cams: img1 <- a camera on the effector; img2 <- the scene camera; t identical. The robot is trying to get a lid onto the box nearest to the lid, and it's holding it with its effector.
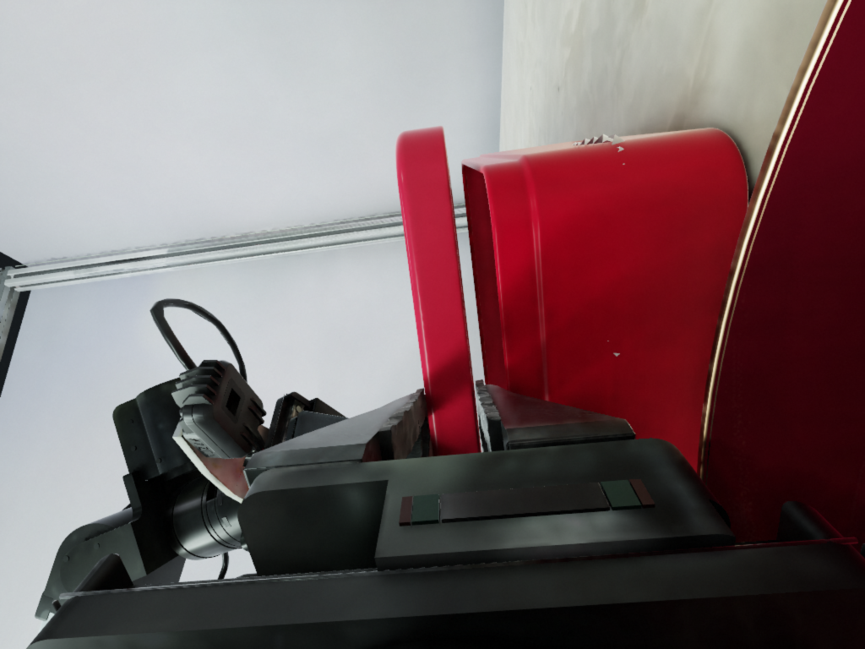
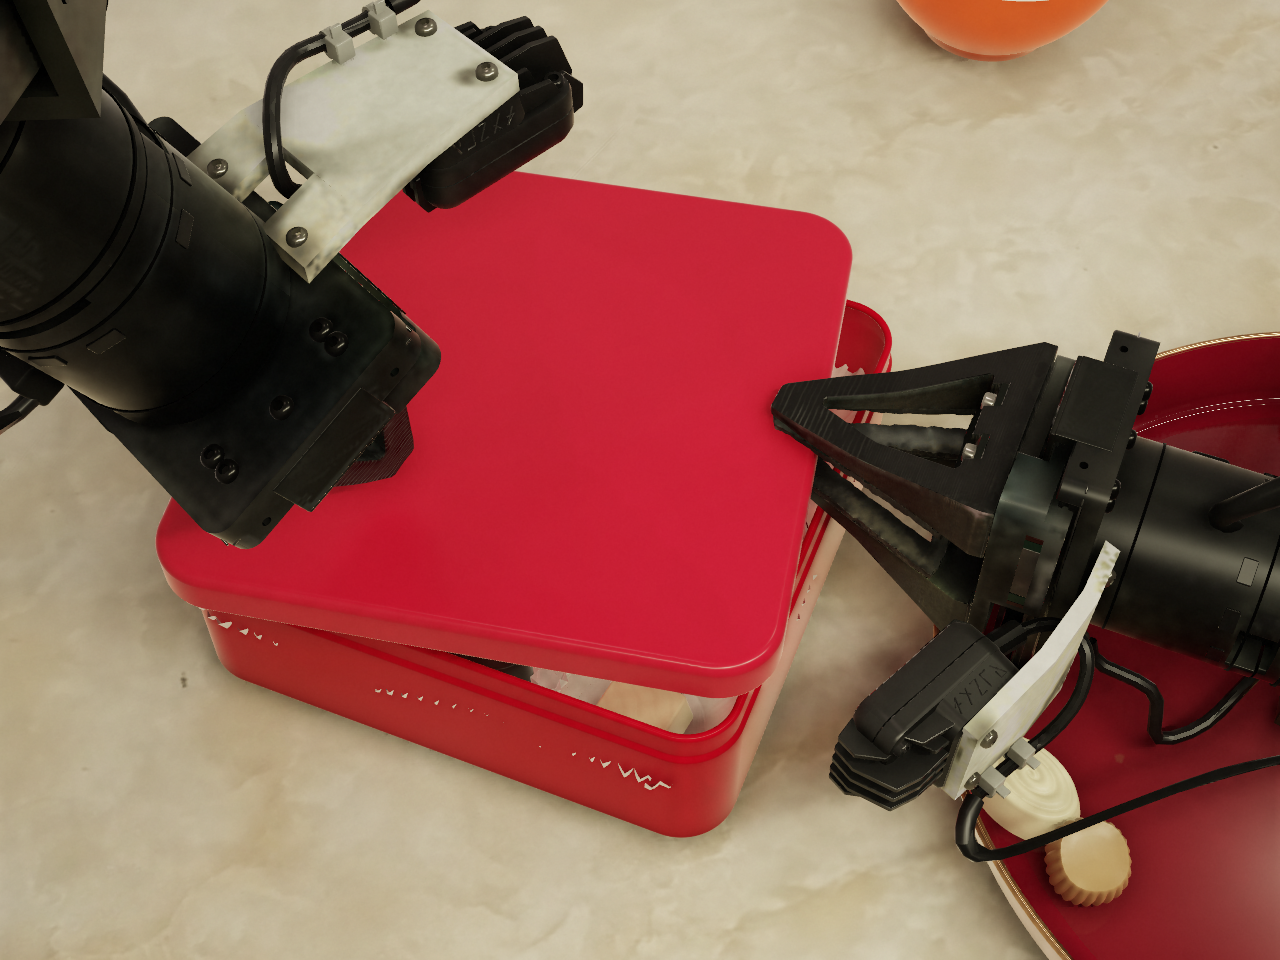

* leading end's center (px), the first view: [470, 358]
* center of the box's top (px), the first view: [489, 360]
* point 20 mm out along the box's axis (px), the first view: [447, 364]
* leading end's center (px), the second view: [528, 409]
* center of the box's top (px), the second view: [554, 429]
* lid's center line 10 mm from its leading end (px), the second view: [526, 389]
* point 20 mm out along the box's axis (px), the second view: [552, 389]
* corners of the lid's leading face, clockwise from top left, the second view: [337, 173], [856, 247], [771, 710], [144, 599]
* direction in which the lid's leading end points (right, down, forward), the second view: [0.00, 0.61, 0.79]
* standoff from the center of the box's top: 0.0085 m
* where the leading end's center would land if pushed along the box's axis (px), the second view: [529, 426]
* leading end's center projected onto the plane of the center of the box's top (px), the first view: [488, 356]

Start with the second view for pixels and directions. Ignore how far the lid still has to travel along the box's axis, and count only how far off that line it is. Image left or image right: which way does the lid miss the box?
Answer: Image left

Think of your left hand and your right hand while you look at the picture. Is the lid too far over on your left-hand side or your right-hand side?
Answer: It's too far over on the left-hand side.

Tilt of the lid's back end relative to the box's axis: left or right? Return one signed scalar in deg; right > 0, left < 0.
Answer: -1

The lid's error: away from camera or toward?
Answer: Away from the camera.

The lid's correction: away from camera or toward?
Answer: Toward the camera.

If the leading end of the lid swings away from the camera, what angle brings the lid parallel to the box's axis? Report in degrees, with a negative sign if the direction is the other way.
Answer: 1

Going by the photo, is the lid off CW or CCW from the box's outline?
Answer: It's off 10° CCW.

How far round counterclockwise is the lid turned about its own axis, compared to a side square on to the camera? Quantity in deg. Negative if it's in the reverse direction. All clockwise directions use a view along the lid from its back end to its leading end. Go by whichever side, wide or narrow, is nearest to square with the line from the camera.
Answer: -17

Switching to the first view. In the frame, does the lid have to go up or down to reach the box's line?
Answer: It has to go down in the frame.
